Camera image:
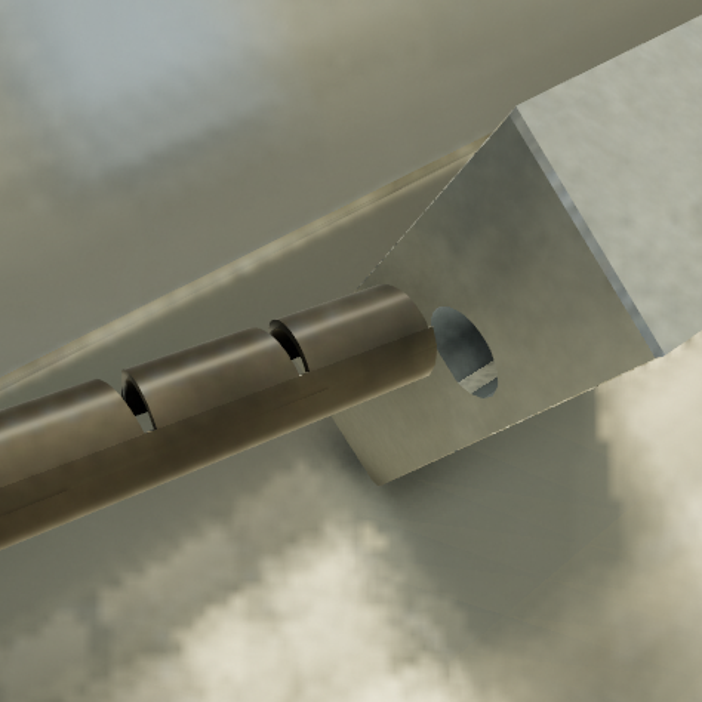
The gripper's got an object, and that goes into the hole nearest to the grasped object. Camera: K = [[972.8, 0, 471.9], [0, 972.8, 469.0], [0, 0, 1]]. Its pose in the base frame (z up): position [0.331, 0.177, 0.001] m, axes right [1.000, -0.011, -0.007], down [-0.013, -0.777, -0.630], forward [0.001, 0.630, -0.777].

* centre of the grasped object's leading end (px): [406, 330]
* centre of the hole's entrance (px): [463, 353]
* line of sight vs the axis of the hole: 63°
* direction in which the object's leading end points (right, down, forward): [0.75, -0.37, 0.54]
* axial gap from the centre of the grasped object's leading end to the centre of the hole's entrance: 7.3 mm
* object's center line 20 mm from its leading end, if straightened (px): [245, 423]
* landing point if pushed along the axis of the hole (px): [458, 299]
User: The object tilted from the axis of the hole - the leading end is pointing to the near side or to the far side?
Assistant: far side
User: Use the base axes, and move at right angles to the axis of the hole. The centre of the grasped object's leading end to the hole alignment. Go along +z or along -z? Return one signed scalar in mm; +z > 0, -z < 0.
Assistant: -7.6
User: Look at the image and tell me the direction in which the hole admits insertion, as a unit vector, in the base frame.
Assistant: [0.76, 0.65, 0.00]
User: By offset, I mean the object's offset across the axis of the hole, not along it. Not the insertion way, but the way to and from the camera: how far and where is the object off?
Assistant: 5.4 mm too close to the camera
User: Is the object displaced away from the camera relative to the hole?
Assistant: No
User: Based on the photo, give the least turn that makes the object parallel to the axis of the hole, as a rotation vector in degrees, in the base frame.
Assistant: [7, -9, 1]
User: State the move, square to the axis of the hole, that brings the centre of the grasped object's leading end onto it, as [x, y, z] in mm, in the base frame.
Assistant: [0.4, -0.5, -7.6]
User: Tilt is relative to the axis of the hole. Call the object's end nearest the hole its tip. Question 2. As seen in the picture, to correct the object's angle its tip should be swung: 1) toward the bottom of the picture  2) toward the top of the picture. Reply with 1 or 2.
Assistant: 2
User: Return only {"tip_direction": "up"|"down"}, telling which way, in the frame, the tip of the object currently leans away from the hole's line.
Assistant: {"tip_direction": "down"}
